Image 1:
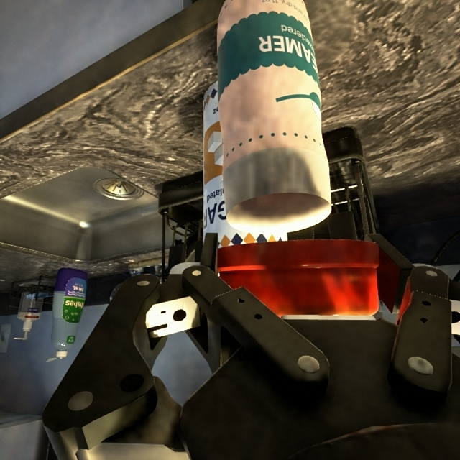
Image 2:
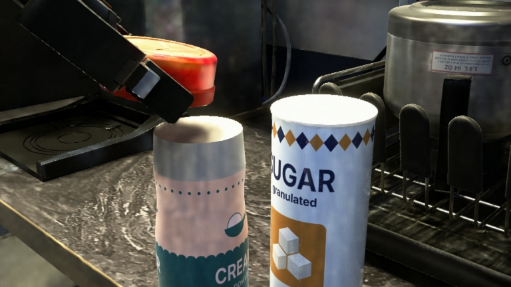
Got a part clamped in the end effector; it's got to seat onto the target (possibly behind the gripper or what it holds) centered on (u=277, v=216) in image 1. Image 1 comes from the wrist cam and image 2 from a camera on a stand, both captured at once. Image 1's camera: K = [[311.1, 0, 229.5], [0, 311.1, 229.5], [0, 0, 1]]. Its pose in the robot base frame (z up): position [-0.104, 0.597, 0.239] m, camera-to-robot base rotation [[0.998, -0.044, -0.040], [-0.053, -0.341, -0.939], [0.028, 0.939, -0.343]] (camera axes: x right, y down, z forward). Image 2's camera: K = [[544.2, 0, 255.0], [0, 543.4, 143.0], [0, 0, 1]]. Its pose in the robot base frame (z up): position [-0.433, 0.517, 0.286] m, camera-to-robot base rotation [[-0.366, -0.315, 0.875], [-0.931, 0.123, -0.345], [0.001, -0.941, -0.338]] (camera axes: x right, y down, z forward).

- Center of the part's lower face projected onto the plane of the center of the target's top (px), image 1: (287, 196)
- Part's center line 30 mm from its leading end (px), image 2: (162, 46)
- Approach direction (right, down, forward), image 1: [-0.03, -0.94, 0.34]
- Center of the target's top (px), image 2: (198, 128)

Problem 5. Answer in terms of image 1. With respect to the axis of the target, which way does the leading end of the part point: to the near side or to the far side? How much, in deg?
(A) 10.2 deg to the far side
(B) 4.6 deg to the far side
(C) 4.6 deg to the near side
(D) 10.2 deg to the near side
D

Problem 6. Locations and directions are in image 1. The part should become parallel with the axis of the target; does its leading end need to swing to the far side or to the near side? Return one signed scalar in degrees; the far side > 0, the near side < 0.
10.2
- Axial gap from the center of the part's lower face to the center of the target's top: 28 mm

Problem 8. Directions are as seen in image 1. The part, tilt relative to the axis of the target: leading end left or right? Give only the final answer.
Right

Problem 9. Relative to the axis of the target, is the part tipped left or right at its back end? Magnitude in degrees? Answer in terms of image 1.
Left, 2.7 deg
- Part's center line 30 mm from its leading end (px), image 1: (296, 311)
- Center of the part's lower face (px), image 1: (293, 248)
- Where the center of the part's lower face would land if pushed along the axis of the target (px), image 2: (159, 131)
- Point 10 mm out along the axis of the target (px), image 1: (279, 232)

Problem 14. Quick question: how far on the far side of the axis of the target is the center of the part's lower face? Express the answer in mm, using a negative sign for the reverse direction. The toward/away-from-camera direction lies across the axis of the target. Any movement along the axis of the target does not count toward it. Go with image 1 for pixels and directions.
-26

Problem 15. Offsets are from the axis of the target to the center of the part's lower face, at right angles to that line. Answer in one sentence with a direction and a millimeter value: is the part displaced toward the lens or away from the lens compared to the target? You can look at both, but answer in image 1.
It is displaced 26 mm toward the lens.

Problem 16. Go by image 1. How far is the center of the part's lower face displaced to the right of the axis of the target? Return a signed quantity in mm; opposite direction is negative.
6
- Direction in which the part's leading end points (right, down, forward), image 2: [-0.18, 0.94, 0.29]
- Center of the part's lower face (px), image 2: (157, 91)
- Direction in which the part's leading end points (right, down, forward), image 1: [-0.02, -0.99, 0.16]
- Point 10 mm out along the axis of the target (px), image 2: (197, 114)

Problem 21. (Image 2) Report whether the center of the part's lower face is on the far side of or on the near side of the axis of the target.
Near side

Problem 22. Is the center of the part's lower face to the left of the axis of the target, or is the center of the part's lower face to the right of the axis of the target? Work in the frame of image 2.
Left

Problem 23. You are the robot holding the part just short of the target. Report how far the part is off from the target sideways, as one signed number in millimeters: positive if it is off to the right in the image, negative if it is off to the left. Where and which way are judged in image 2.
-27 mm
